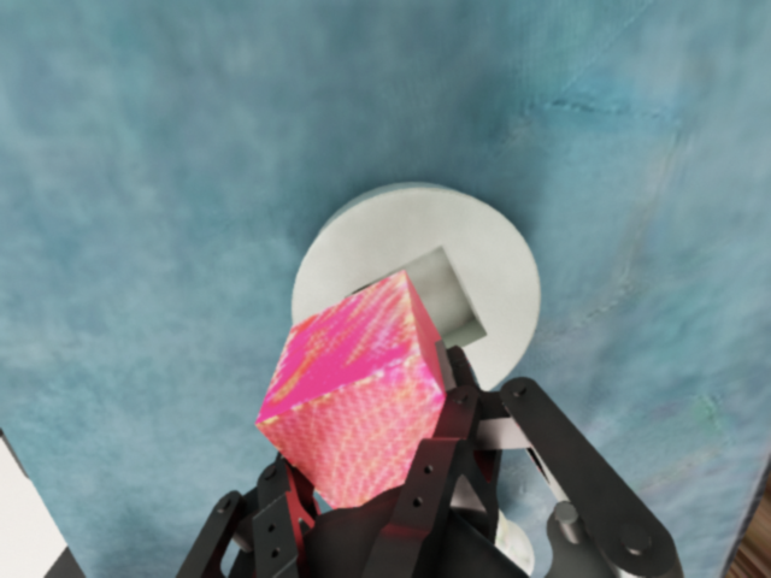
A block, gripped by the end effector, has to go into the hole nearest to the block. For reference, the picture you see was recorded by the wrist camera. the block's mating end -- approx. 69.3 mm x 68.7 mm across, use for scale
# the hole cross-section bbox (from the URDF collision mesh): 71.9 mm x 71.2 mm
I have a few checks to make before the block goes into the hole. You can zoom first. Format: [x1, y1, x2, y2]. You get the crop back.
[200, 200, 560, 560]
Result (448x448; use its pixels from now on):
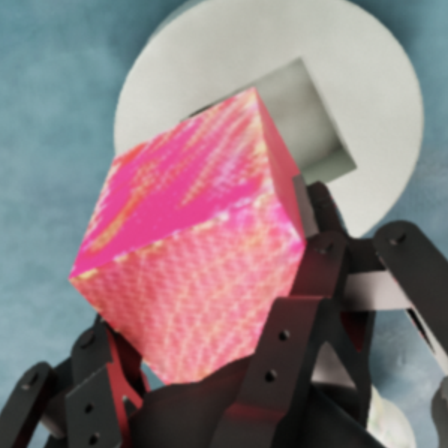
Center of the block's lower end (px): (220, 182)
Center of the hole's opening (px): (271, 145)
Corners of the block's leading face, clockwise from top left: (112, 155), (253, 85), (320, 205), (192, 261)
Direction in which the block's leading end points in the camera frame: [-0.03, -0.43, 0.90]
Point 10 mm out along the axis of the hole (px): (274, 153)
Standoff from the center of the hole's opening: 34 mm
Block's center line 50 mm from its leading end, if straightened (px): (225, 256)
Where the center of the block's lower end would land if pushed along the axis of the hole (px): (218, 148)
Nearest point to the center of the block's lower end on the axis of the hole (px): (281, 177)
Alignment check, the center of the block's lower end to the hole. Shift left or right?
Right
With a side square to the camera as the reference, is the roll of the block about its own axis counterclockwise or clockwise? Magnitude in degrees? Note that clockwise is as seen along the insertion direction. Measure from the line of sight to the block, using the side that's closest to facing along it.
Counterclockwise, 27.4°
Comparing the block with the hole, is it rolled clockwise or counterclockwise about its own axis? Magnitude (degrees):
Counterclockwise, 0.1°
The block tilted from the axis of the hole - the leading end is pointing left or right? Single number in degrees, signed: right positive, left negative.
2.0
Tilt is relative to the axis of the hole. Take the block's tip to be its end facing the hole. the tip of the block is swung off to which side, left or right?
right
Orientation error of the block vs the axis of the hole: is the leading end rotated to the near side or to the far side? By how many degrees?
Near side, 4.4°
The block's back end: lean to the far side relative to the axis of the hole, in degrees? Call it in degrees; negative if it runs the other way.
4.4
